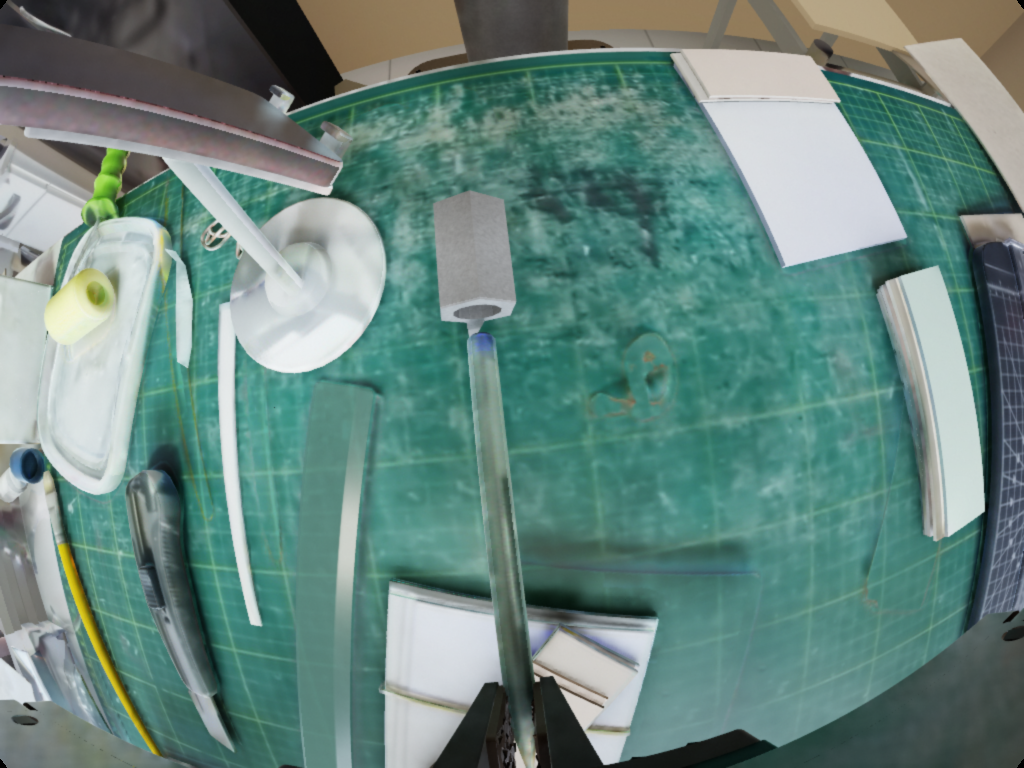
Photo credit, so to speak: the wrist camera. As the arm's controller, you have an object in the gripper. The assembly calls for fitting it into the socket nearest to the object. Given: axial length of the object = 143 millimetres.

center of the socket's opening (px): (477, 312)
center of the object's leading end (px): (480, 337)
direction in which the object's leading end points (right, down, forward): [-0.11, -0.93, 0.35]
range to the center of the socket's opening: 13.7 cm
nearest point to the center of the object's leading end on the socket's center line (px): (479, 329)
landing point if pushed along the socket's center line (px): (479, 320)
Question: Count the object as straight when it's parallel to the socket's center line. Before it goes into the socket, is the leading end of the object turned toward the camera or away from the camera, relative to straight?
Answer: away
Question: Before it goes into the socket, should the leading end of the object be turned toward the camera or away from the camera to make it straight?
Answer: toward
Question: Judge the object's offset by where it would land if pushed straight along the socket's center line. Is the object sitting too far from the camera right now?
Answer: Yes
